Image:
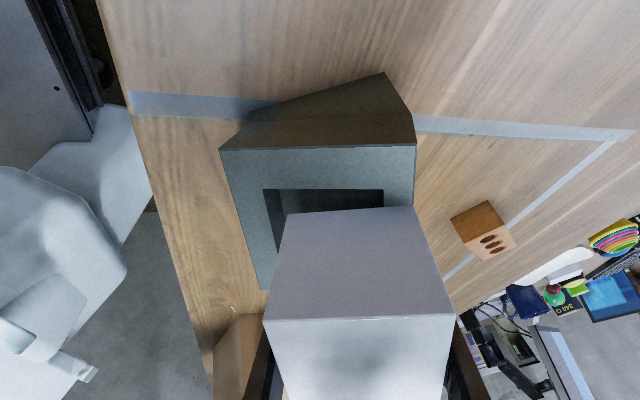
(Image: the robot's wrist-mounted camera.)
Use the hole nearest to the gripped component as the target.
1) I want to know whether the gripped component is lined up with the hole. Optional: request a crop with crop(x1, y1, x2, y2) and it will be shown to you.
crop(210, 100, 510, 400)
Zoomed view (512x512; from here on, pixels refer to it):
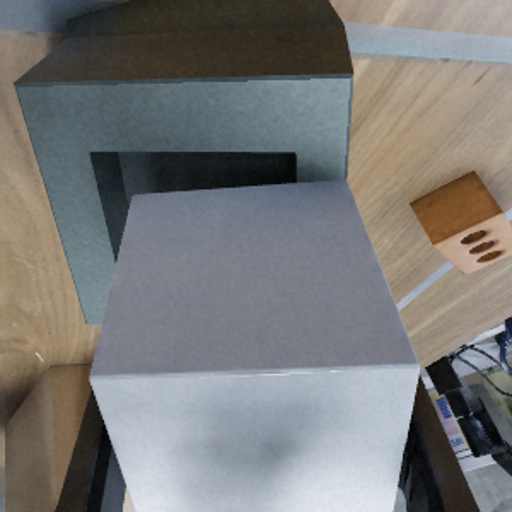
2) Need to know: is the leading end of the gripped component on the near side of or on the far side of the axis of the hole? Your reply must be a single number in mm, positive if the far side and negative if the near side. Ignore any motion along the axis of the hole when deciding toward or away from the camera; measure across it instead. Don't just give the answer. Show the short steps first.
Leading end at (243, 266), hole at (198, 234)
Gap along the axis ≈ 5.5 mm
Pushed straight in, it lands at (245, 255)
Its miss has a component of 9.3 px to the far side
Scale that way ≈ 2.2 px/mm
Offset = 9.3 / 2.2 = 4.2 mm
Final answer: +4.2
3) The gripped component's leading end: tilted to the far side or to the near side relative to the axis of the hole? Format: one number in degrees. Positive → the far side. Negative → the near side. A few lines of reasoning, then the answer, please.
Leading end at (243, 266)
50 mm back along its center line: (253, 402)
If it were straight, that would be at (223, 399)
The difference has a component of 2.6 px to the near side
At about 2.35 px/mm, that's 2.6 / 2.35 = 1.1 mm
Its tail end leans asin(1.1 / 50) = 1° that way, so its leading end points to the far side
Final answer: +1
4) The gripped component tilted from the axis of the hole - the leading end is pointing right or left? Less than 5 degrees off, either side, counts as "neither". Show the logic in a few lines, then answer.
Leading end at (243, 266)
50 mm back along its center line: (253, 402)
If it were straight, that would be at (223, 399)
The difference has a component of 29.0 px right
At about 3.98 px/mm, that's 29.0 / 3.98 = 7.3 mm
Its tail end leans asin(7.3 / 50) = 8° that way, so its leading end points left
Final answer: left
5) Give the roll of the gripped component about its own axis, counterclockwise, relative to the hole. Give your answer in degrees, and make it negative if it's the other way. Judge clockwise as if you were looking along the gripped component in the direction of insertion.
+1
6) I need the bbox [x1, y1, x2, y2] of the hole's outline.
[88, 151, 296, 309]
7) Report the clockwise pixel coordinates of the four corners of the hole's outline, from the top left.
(88, 151), (296, 152), (295, 309), (123, 297)
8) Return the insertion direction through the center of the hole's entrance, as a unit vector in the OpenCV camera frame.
[0.19, -0.53, 0.83]
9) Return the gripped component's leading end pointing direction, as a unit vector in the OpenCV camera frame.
[0.05, -0.54, 0.84]
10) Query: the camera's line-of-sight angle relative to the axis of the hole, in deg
41 degrees
